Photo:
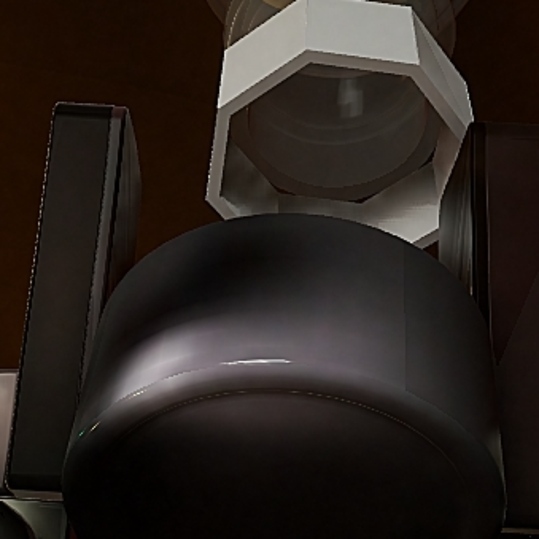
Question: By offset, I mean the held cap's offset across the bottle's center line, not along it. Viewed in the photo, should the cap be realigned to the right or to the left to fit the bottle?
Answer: Right
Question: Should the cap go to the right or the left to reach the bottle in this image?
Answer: The right
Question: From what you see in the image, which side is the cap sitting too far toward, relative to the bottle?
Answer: The left
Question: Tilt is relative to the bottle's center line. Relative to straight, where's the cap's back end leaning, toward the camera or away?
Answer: It's leaning away from the camera.
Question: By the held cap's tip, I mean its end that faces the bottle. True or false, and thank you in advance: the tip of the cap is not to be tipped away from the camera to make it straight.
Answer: False
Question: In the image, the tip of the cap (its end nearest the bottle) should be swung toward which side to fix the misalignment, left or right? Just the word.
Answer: left
